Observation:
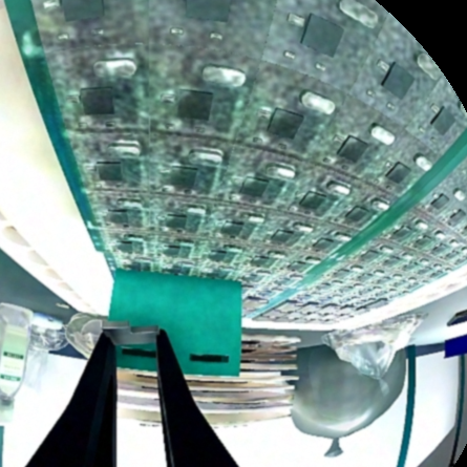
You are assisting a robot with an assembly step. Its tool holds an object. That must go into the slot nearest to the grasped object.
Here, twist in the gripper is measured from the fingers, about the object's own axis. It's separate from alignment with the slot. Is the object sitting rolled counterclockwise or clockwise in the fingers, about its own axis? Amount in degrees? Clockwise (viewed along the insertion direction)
1 degree counterclockwise

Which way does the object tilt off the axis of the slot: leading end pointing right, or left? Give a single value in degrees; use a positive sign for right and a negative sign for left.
2
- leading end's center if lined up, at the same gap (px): (138, 349)
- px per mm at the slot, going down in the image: 2.1
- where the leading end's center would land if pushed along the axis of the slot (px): (137, 345)
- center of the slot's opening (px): (140, 352)

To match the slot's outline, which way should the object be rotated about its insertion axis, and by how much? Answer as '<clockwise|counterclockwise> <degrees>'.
clockwise 9

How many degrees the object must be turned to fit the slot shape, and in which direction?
9° clockwise
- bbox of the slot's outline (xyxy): [119, 346, 161, 358]
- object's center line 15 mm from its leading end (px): (131, 329)

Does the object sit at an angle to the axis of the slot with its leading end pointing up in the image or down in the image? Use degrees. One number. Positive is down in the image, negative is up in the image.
11

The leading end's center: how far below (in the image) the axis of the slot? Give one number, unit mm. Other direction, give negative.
-3.2

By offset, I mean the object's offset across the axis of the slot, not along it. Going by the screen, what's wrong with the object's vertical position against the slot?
It's high

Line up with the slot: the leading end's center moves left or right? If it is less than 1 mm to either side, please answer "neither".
right
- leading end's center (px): (134, 341)
